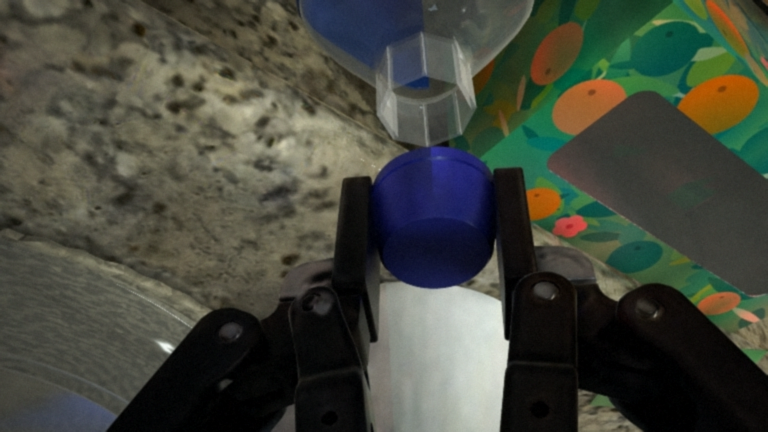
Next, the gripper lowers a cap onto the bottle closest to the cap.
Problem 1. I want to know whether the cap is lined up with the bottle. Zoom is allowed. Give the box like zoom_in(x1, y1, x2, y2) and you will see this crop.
zoom_in(280, 30, 550, 300)
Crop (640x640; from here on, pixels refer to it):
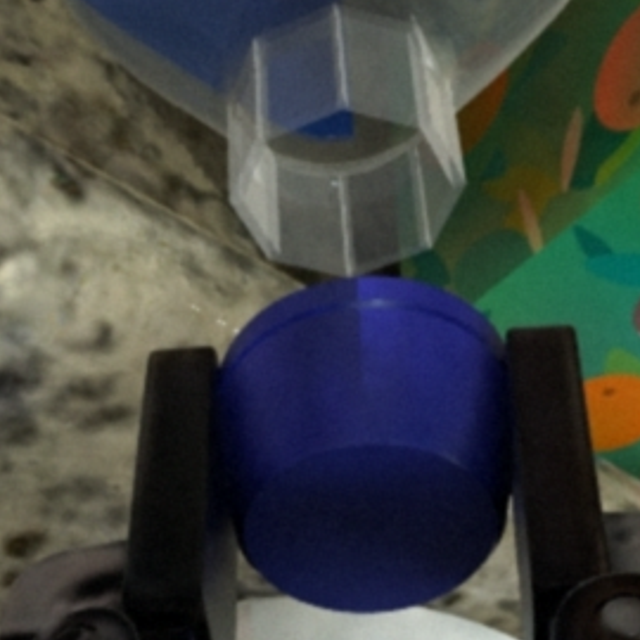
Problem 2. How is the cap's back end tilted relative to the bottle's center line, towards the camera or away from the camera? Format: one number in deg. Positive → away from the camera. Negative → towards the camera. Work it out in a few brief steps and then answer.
Leading end at (364, 383)
20 mm back along its center line: (370, 521)
If it were straight, that would be at (376, 530)
The difference has a component of 9.0 px towards the camera
At about 6.17 px/mm, that's 9.0 / 6.17 = 1.5 mm
Its back end leans asin(1.5 / 20) = 4° that way, so its leading end points away from the camera
Final answer: -4
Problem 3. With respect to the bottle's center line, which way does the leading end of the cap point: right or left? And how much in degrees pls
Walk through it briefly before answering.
Leading end at (364, 383)
20 mm back along its center line: (370, 521)
If it were straight, that would be at (376, 530)
The difference has a component of 5.5 px left
At about 10.06 px/mm, that's 5.5 / 10.06 = 0.5 mm
Its back end leans asin(0.5 / 20) = 1° that way, so its leading end points right
Final answer: 1° right
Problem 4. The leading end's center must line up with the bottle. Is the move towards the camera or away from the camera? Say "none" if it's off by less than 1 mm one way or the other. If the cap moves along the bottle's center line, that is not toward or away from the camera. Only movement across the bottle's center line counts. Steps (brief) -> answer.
Leading end at (364, 383), bottle at (346, 193)
Gap along the axis ≈ 19.4 mm
Pushed straight on, it lands at (353, 259)
Its miss has a component of 66.7 px away from the camera
Scale that way ≈ 6.61 px/mm
Offset = 66.7 / 6.61 = 10.1 mm
Final answer: towards
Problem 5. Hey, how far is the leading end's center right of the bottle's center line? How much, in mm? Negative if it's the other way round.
+0.1
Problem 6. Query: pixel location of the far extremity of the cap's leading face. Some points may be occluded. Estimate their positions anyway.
(372, 484)
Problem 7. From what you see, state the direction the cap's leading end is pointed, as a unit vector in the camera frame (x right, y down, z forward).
[0.02, -0.71, 0.71]
